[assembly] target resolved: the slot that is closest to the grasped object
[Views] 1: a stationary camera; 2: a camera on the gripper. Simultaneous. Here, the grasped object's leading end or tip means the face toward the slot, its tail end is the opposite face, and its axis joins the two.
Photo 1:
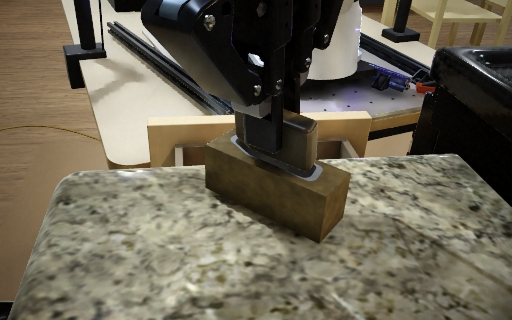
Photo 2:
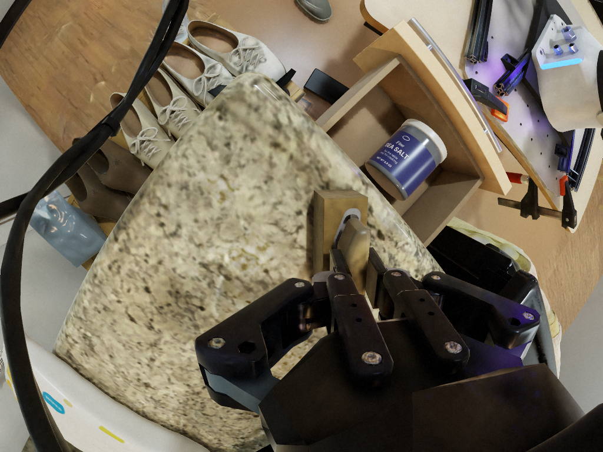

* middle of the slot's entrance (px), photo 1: x=272, y=156
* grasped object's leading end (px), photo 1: x=272, y=151
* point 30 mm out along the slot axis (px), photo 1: x=275, y=109
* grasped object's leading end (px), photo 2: x=346, y=258
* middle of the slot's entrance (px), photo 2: x=345, y=255
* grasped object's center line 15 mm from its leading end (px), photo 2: x=350, y=267
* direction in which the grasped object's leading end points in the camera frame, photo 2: [-0.03, -0.28, 0.96]
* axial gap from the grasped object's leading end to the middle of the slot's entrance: 3 mm
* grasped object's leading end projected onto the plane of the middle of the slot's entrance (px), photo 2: x=345, y=256
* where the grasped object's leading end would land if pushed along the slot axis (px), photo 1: x=272, y=156

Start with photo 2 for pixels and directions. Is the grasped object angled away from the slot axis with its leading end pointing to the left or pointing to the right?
right

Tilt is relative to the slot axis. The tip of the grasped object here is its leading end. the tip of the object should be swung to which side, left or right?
left
